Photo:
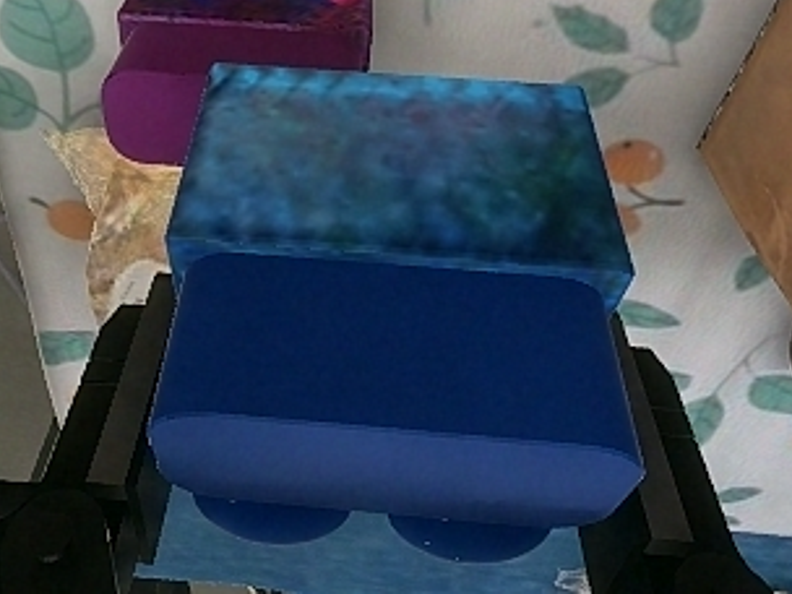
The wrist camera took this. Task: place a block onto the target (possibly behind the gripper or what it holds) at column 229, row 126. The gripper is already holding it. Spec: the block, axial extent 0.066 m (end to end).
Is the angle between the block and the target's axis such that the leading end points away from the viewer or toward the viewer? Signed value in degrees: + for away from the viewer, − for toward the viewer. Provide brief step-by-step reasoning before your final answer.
If it were straight, the block would be seen about 43° from end-on
It's seen about 51° from end-on
Its back end leans 51 - 43 = 8° away from the viewer, so its leading end points toward the viewer
Final answer: -8
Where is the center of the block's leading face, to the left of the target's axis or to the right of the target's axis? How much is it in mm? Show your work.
Leading end at [380, 192], target at [229, 126]
Gap along the axis ≈ 24.1 mm
Pushed straight on, it lands at [380, 117]
Its miss has a component of 148.0 px to the right
Scale that way ≈ 4.45 px/mm
Offset = 148.0 / 4.45 = 33.3 mm
Final answer: right, 33.3 mm
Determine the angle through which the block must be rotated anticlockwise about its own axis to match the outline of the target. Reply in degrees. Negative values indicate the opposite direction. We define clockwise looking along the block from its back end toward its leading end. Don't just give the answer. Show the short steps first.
Across its leading end, its midline runs from [222, 181] to [542, 203]
Matched to the target, that would run from [221, 179] to [542, 204]
So it's rolled about 1° anticlockwise
Final answer: -1
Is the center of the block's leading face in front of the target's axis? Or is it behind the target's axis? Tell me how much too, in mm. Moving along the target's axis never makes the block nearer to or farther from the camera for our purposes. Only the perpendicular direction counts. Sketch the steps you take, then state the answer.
Leading end at [380, 192], target at [229, 126]
Gap along the axis ≈ 24.1 mm
Pushed straight on, it lands at [380, 117]
Its miss has a component of 28.7 px toward the viewer
Scale that way ≈ 3.52 px/mm
Offset = 28.7 / 3.52 = 8.2 mm
Final answer: in front, 8.2 mm
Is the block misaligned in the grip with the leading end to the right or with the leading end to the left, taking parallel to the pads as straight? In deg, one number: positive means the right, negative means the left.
0
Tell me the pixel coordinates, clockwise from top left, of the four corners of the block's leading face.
[209, 61], [587, 84], [510, 291], [231, 269]
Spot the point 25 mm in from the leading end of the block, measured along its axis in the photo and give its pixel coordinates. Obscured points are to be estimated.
[379, 307]
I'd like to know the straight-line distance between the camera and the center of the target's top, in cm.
16.8 cm
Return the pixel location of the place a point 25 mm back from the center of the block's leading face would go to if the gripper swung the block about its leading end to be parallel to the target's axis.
[381, 294]
